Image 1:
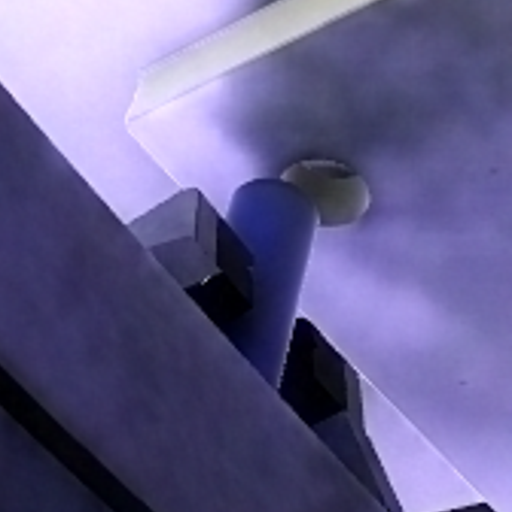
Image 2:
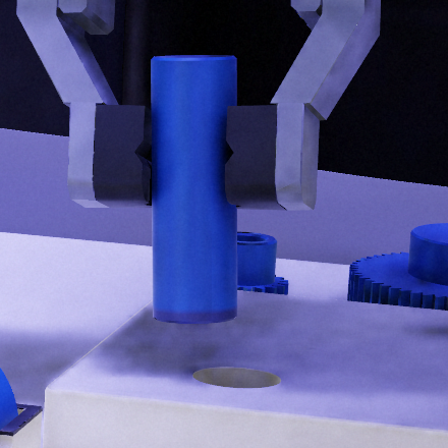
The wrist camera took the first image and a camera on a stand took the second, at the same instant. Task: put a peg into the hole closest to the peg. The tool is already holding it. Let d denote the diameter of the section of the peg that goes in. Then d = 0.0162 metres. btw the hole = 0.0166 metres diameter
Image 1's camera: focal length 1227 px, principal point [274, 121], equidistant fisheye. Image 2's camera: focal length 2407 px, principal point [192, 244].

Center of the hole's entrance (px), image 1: [323, 194]
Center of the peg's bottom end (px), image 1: [273, 213]
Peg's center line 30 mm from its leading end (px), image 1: [238, 330]
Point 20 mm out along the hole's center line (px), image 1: [305, 273]
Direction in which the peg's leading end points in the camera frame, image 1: [0.18, -0.56, 0.81]
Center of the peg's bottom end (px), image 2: [195, 318]
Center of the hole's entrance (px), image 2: [236, 377]
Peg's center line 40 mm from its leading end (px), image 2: [192, 108]
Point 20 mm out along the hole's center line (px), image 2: [243, 275]
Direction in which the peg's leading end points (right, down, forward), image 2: [0.01, 0.99, 0.11]
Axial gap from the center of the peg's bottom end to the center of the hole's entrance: 11.3 mm
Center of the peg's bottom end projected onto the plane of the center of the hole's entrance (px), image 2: [191, 375]
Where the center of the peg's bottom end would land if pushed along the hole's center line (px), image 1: [285, 170]
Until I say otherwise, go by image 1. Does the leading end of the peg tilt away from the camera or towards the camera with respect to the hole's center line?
Away
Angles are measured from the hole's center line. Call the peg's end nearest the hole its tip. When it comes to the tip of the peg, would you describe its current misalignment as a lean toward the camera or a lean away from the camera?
Away
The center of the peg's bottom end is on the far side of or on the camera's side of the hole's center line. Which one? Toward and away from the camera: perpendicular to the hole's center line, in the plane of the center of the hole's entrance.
Camera's side
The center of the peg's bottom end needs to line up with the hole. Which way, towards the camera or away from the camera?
Away
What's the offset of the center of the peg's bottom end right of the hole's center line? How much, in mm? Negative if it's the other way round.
-7.9
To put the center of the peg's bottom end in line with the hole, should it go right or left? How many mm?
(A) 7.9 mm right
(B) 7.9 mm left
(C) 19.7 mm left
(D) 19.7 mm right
A
